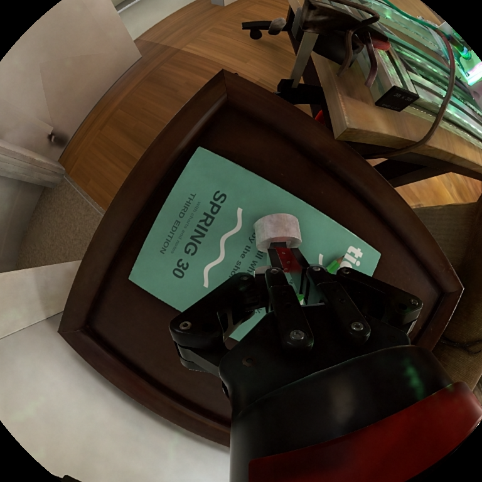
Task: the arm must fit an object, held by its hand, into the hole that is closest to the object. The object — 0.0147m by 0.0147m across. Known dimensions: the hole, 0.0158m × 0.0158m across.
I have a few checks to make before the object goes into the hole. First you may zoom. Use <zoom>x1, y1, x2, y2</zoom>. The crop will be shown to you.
<zoom>220, 210, 320, 310</zoom>
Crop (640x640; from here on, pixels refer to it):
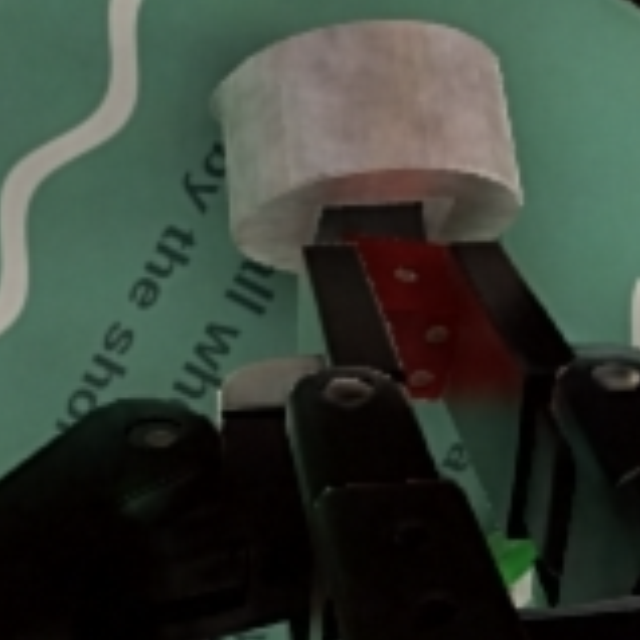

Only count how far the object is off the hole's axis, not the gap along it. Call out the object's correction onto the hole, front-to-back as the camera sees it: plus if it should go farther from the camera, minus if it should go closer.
-9 mm

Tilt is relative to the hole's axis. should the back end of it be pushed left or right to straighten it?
left

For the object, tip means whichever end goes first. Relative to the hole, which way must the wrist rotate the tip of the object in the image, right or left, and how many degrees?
Right, 5 degrees

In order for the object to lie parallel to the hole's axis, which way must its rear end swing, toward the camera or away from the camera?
away

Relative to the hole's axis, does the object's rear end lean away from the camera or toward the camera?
toward

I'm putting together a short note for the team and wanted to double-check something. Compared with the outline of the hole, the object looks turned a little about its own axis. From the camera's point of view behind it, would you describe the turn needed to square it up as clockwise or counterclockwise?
Counterclockwise

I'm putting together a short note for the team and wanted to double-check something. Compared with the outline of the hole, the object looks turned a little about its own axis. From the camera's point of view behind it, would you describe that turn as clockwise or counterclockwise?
Clockwise

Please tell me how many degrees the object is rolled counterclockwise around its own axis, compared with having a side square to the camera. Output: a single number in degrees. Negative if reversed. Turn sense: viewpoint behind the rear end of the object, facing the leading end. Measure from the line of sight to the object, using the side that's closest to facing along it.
-25
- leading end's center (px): (383, 281)
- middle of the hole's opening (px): (377, 226)
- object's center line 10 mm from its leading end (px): (395, 331)
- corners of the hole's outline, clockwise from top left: (322, 206), (449, 199), (427, 245), (310, 252)
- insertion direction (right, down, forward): [-0.04, -0.92, 0.39]
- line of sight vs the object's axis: 41 degrees
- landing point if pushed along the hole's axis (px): (379, 250)
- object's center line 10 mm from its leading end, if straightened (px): (391, 354)
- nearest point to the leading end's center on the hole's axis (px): (381, 258)
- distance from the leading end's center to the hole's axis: 9 mm
